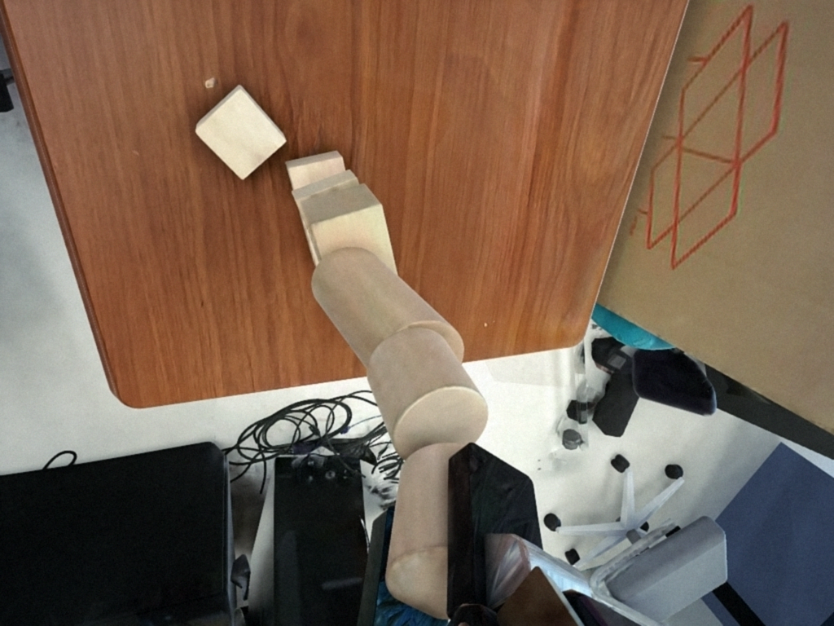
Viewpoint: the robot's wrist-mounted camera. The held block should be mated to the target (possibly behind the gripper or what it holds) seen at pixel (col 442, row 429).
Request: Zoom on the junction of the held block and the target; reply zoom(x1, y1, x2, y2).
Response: zoom(330, 290, 570, 530)
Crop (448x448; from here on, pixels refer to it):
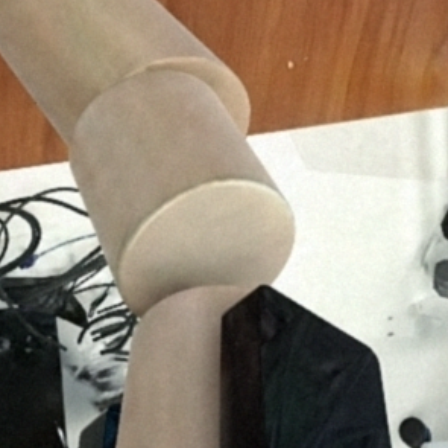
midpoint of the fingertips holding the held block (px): [221, 387]
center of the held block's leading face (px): [227, 352]
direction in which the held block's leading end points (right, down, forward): [0.09, -0.53, 0.84]

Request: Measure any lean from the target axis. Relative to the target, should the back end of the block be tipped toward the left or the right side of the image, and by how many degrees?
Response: Toward the right side, 22 degrees
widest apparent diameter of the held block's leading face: 195 px
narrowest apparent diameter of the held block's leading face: 131 px
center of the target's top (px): [209, 259]

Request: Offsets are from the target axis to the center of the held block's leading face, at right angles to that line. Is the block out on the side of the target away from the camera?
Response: Yes

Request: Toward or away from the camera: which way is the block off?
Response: Away from the camera

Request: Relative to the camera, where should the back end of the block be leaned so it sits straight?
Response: Away from the camera
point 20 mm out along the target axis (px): [265, 367]
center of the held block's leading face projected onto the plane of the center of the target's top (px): [208, 311]
